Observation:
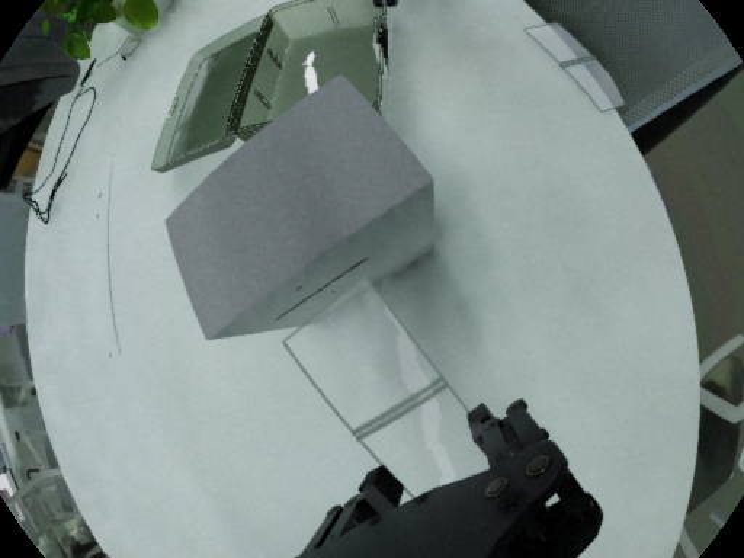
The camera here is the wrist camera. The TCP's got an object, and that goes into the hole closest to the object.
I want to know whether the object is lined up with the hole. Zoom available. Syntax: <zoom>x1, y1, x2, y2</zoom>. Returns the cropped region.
<zoom>200, 128, 630, 558</zoom>
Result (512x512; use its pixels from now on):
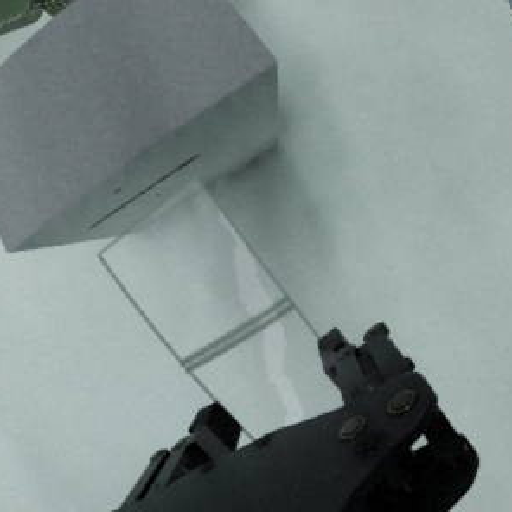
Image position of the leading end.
(143, 217)
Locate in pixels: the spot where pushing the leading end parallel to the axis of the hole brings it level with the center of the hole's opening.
(132, 198)
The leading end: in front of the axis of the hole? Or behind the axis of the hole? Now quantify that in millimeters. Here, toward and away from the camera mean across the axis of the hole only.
Can't tell exactly from this view: probably between 5.0 mm in front and 7.0 mm behind. I'd look again from closer, or from another side.
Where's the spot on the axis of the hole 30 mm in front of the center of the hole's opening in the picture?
(184, 266)
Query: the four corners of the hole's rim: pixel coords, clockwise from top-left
(87, 229), (198, 153), (200, 154), (91, 228)
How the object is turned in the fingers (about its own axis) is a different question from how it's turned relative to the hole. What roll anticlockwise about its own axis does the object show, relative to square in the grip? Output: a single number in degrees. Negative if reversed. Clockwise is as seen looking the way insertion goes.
1
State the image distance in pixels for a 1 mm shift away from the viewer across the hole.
0.7
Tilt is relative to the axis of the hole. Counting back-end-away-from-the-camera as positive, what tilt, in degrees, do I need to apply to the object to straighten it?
-4 degrees
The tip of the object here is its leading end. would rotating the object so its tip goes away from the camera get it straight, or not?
yes
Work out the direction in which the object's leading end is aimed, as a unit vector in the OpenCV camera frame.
[-0.60, -0.79, 0.10]
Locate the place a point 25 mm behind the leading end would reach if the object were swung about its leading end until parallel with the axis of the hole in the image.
(179, 278)
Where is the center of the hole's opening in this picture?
(141, 193)
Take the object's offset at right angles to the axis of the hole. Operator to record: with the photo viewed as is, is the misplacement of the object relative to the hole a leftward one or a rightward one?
Leftward
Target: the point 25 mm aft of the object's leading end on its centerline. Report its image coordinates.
(185, 274)
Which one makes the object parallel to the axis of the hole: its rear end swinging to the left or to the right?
Left
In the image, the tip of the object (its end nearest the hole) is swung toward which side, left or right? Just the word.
left
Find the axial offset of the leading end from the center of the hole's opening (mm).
7.7
